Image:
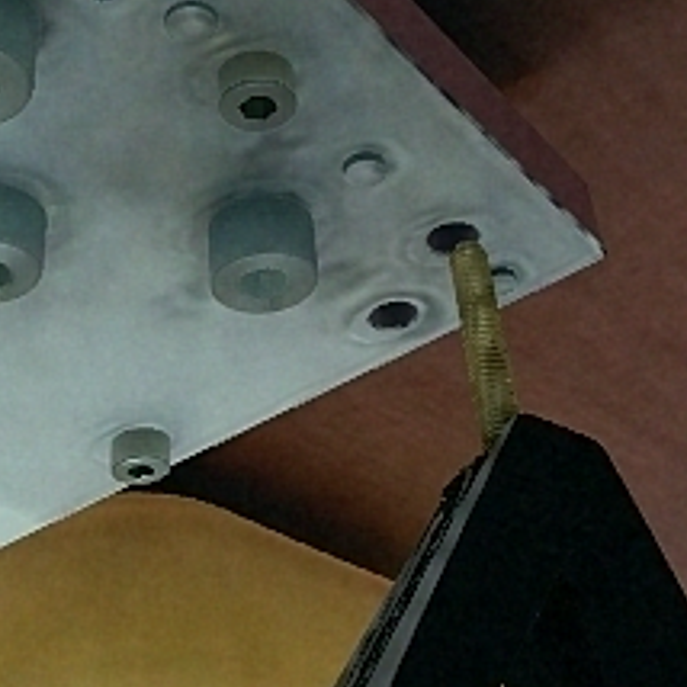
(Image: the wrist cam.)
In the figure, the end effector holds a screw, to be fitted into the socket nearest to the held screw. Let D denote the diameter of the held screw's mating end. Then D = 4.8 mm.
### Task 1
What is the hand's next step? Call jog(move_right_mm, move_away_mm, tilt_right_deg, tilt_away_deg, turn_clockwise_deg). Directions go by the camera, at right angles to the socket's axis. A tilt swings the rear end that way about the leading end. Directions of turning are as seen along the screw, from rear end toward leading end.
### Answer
jog(-1.6, 2.5, 0, 0, 0)
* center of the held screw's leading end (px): (466, 249)
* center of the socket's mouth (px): (452, 239)
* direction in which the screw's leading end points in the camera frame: [-0.20, -0.72, 0.67]
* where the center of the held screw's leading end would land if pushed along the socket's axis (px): (462, 225)
